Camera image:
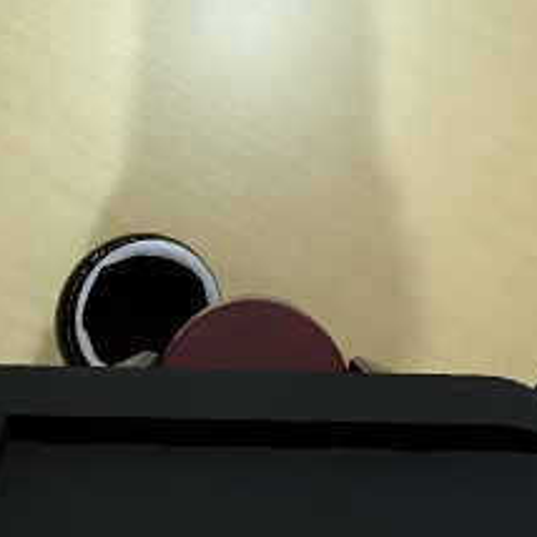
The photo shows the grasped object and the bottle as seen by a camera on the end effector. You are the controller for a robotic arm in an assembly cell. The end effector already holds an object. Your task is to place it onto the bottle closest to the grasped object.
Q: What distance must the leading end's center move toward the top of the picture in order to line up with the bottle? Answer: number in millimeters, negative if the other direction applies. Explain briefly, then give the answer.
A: Leading end at [252, 396], bottle at [150, 313]
Gap along the axis ≈ 32.7 mm
Pushed straight on, it lands at [222, 388]
Its miss has a component of 75.4 px toward the bottom of the picture
Scale that way ≈ 4.31 px/mm
Offset = 75.4 / 4.31 = 17.5 mm
So: 17.5
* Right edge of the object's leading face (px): [350, 398]
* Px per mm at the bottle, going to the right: 4.0
